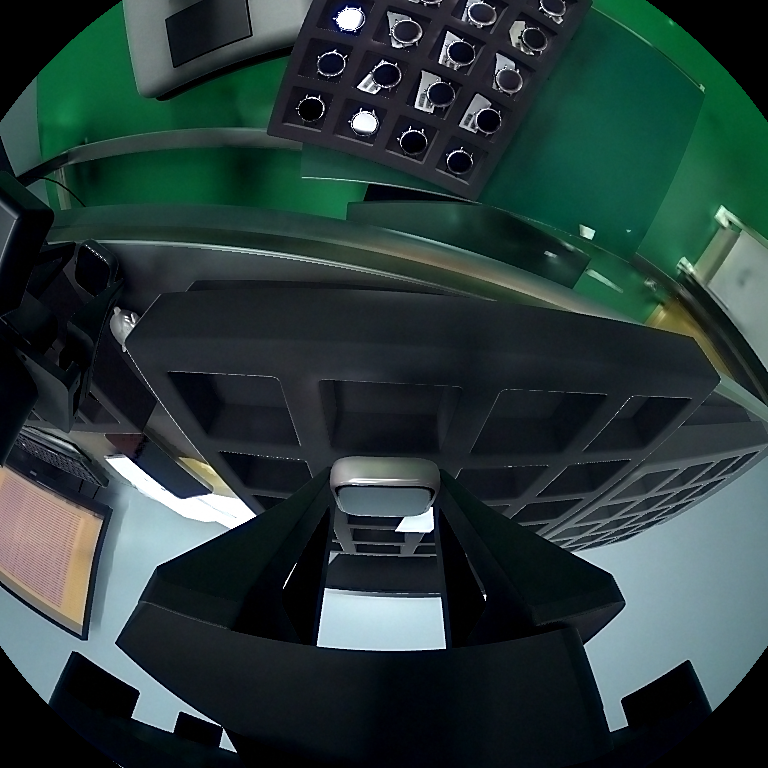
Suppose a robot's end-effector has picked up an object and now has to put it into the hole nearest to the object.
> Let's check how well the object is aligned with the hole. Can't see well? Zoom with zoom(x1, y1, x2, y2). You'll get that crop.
zoom(190, 210, 560, 580)
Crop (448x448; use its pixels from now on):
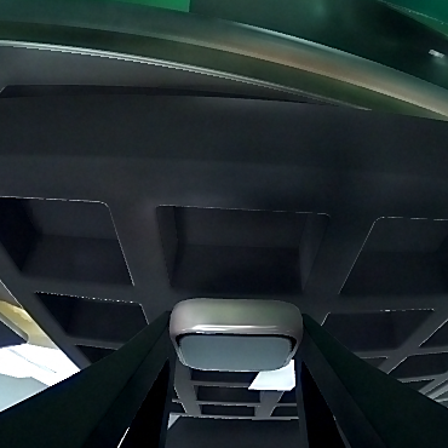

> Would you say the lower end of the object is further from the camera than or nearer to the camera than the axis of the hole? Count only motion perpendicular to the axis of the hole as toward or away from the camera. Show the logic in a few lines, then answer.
Leading end at [236, 321], hole at [239, 259]
Gap along the axis ≈ 33.4 mm
Pushed straight in, it lands at [238, 236]
Its miss has a component of 22.7 px nearer to the camera
Scale that way ≈ 1.54 px/mm
Offset = 22.7 / 1.54 = 14.7 mm
=> nearer

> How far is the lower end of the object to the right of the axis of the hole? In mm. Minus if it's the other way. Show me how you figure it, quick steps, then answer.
Leading end at [236, 321], hole at [239, 259]
Gap along the axis ≈ 33.4 mm
Pushed straight in, it lands at [238, 236]
Its miss has a component of 1.4 px to the left
Scale that way ≈ 2.67 px/mm
Offset = 1.4 / 2.67 = 0.5 mm
=> -0.5

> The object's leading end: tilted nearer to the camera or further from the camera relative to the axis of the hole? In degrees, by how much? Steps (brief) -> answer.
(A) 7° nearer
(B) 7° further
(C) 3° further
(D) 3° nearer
If it were straight, the object would be seen about 66° from end-on
It's seen about 69° from end-on
Its rear end leans 69 - 66 = 3° further from the camera, so its leading end points nearer to the camera
=> D

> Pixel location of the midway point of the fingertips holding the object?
[236, 329]

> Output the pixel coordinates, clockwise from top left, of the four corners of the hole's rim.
[152, 205], [333, 214], [302, 297], [169, 290]

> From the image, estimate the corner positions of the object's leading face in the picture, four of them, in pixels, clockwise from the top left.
[175, 292], [298, 295], [281, 341], [189, 339]

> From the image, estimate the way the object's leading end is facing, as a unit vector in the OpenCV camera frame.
[0.02, -0.79, 0.61]

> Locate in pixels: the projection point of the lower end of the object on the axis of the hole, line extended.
[237, 338]

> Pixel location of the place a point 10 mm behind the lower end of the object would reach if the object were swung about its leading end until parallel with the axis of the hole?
[235, 351]
